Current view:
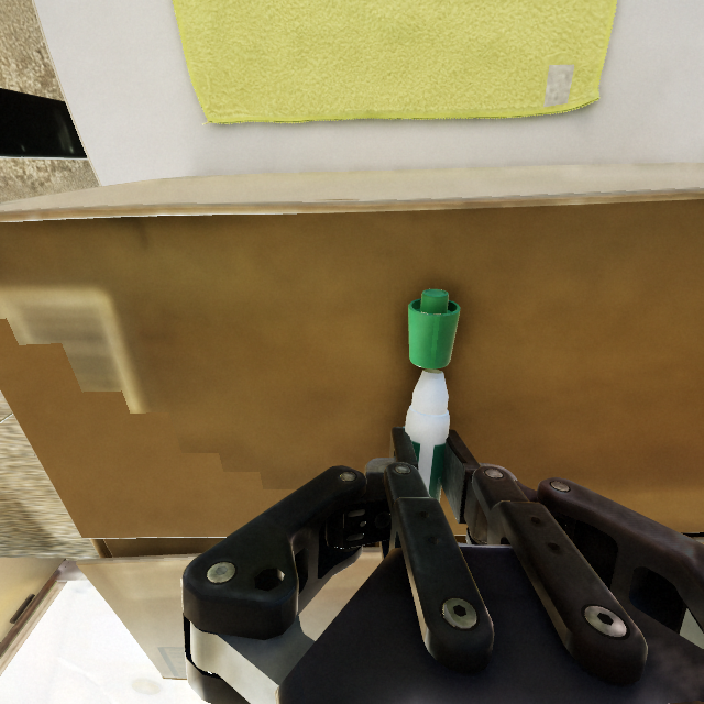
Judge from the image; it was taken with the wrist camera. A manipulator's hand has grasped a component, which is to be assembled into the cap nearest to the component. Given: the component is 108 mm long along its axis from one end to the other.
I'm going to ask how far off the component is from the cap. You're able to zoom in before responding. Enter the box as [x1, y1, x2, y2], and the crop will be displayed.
[360, 310, 520, 470]
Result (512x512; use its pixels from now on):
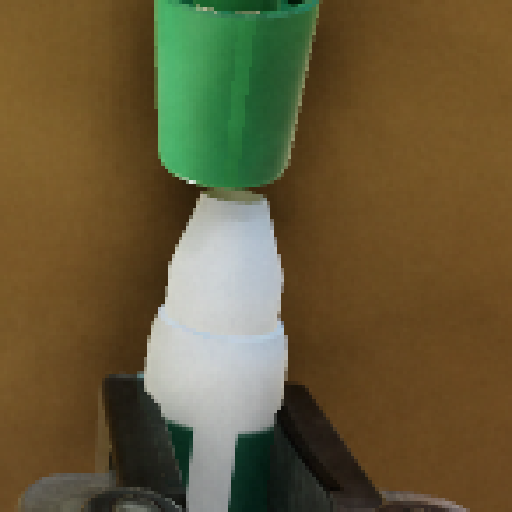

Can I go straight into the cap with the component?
No. Swing the component's tail end 17° away from the camera, pivoting on its leading end. Shift the component 2 mm left. Then push it straight in.

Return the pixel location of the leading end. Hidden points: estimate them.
[234, 195]

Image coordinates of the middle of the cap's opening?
[222, 158]

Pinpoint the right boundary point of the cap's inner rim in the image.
[282, 163]

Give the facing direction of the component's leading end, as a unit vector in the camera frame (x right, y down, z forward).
[0.07, -0.98, -0.18]

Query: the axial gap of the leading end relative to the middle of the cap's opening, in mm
5 mm

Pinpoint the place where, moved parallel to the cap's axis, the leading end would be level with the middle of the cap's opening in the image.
[237, 160]

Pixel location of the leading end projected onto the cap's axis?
[219, 192]
